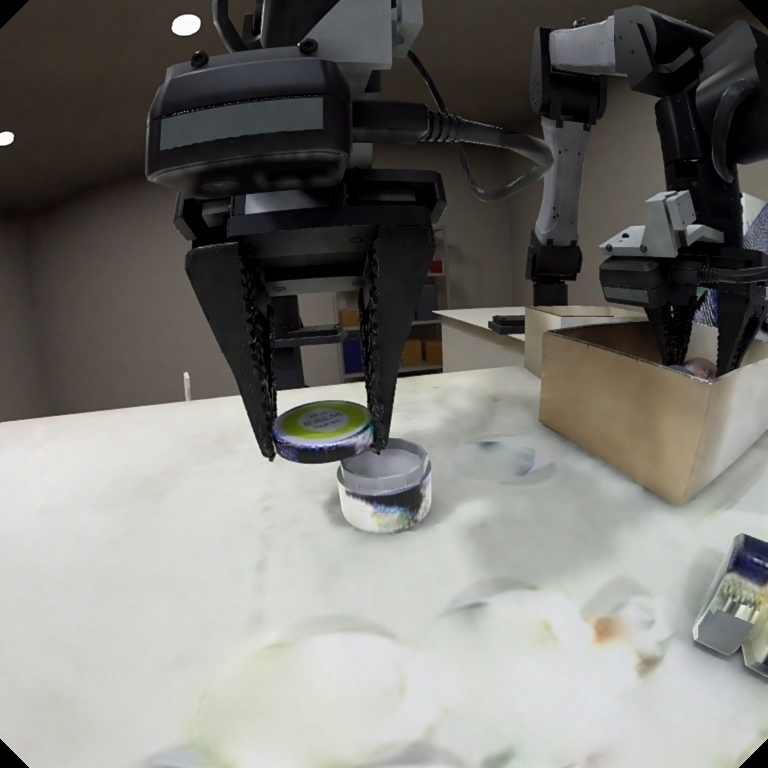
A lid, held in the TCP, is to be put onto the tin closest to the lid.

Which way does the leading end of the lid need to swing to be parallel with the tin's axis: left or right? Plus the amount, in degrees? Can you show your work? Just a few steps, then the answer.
Leading end at [324, 435]
10 mm back along its center line: [321, 412]
If it were straight, that would be at [320, 411]
The difference has a component of 0.6 px right
At about 2.61 px/mm, that's 0.6 / 2.61 = 0.2 mm
Its rear end leans asin(0.2 / 10) = 1° that way, so its leading end points left
So: Right, 1°
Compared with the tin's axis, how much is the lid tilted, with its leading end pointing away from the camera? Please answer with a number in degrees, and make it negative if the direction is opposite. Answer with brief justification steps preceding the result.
If it were straight, the lid would be seen about 66° from end-on
It's seen about 62° from end-on
Its rear end leans 66 - 62 = 4° toward the camera, so its leading end points away from the camera
So: 4
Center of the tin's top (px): [383, 456]
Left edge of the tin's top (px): [339, 460]
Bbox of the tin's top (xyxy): [340, 437, 426, 478]
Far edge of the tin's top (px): [378, 437]
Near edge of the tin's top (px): [389, 478]
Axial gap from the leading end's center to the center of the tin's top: 11.4 mm
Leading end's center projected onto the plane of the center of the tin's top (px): [327, 461]
